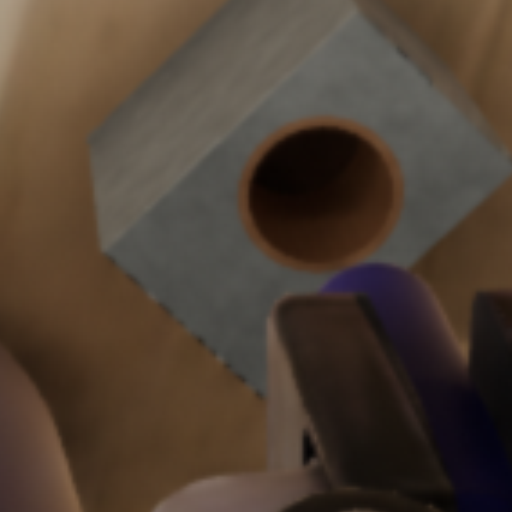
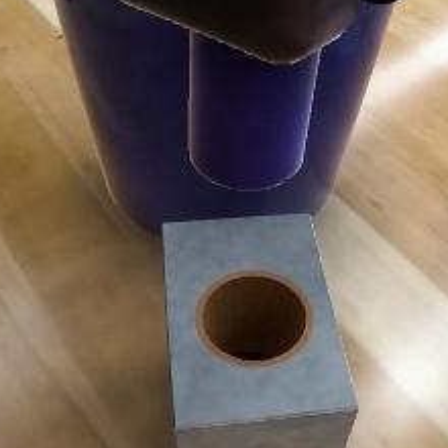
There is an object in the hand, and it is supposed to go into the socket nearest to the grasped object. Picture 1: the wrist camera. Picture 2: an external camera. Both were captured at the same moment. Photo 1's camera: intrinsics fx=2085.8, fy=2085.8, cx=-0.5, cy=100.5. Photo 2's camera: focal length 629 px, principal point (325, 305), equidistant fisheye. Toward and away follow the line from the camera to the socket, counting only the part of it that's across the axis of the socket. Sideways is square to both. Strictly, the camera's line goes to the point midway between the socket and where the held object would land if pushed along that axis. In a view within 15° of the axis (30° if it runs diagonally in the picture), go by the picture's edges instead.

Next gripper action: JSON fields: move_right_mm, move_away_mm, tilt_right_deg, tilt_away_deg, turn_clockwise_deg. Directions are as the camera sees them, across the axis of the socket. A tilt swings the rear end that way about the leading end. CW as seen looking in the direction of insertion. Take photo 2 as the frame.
{"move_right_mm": 1.9, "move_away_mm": -0.7, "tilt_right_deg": -1, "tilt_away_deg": 0, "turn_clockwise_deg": 0}
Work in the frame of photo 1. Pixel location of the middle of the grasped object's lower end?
(372, 324)
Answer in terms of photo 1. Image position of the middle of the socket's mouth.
(320, 195)
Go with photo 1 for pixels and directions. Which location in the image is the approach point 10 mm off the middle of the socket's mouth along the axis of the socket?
(335, 230)
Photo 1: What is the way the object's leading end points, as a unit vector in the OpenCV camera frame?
[0.02, -0.28, 0.96]
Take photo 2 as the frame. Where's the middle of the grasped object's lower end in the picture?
(246, 155)
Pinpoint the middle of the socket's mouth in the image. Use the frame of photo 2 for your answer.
(254, 316)
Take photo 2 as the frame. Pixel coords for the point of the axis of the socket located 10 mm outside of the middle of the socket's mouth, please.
(256, 270)
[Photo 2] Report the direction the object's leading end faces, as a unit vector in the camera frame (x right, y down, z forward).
[-0.15, 0.60, 0.78]
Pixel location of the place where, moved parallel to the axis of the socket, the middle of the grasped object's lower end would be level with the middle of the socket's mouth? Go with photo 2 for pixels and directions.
(241, 311)
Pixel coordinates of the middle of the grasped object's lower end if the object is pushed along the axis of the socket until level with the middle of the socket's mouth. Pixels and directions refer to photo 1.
(326, 213)
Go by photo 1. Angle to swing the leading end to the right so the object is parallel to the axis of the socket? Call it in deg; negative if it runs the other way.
-1
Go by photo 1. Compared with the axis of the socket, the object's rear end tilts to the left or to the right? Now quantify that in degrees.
left, 1°
